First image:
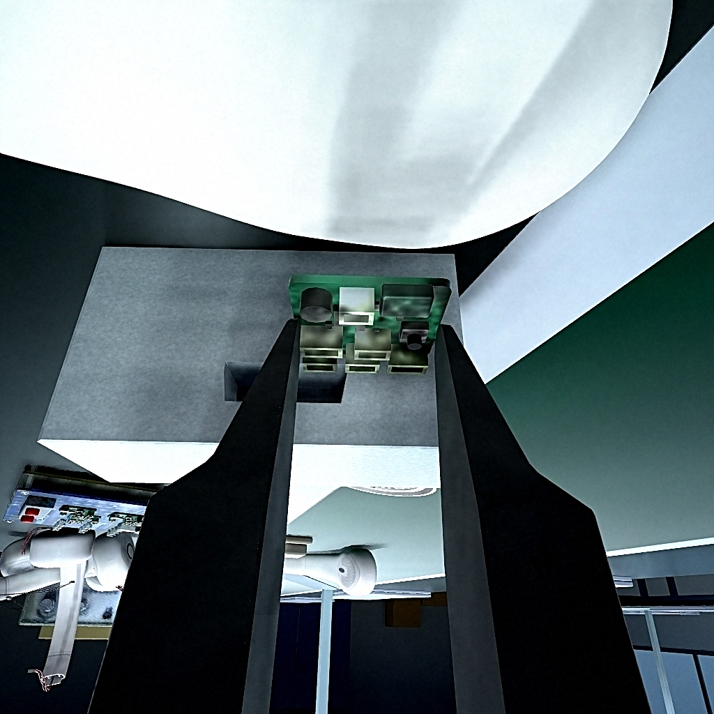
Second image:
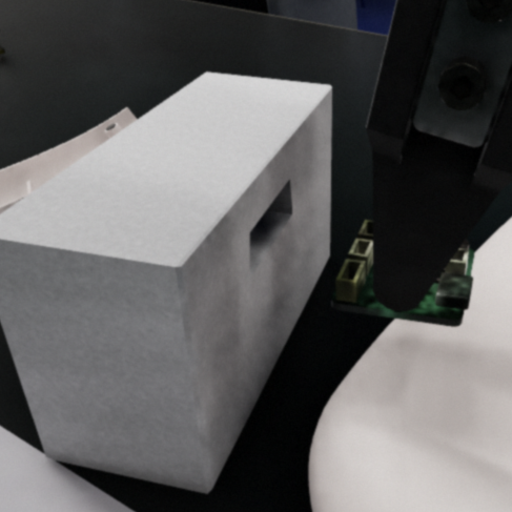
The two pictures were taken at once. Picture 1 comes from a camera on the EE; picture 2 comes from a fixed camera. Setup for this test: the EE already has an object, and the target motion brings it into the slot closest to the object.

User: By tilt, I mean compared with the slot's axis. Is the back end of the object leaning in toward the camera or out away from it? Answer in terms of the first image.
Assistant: toward

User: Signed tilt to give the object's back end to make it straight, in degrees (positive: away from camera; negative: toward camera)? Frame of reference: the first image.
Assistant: +2°

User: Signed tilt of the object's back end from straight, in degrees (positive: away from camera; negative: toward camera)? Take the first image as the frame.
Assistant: -2°

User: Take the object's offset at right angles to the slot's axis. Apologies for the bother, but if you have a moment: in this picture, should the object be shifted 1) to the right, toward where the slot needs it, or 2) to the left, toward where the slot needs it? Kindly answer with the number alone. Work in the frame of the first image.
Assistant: 2

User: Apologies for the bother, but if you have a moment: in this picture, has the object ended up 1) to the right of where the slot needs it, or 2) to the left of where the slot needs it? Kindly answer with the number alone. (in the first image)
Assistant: 1

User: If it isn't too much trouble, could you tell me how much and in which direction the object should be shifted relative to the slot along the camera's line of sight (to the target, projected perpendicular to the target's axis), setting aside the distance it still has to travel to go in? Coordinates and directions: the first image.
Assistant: 8 mm away from the camera
